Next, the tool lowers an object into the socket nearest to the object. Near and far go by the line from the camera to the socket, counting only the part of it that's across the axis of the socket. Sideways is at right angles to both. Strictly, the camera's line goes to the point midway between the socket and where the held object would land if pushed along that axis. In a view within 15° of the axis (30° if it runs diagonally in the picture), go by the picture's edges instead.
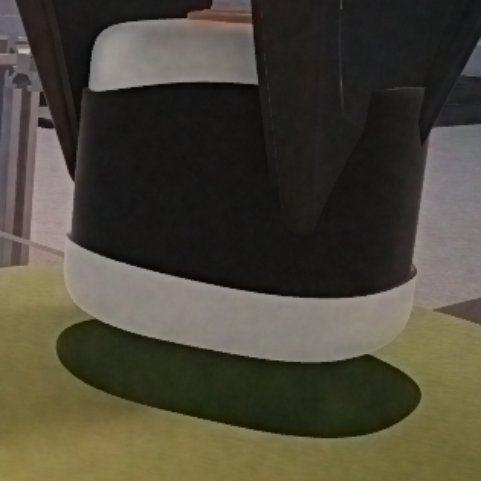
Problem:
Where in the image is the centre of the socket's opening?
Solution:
x=229, y=363
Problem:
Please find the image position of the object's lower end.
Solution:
x=226, y=311
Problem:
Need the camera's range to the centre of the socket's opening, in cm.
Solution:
11.6 cm
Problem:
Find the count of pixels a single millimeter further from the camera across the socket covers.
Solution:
3.1
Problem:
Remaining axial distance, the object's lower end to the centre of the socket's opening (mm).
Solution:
4.6 mm
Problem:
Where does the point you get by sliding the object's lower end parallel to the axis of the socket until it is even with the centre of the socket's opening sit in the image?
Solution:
x=222, y=351
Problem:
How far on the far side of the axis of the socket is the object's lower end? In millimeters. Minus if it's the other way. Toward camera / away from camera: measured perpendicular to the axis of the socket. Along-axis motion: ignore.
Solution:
3.6
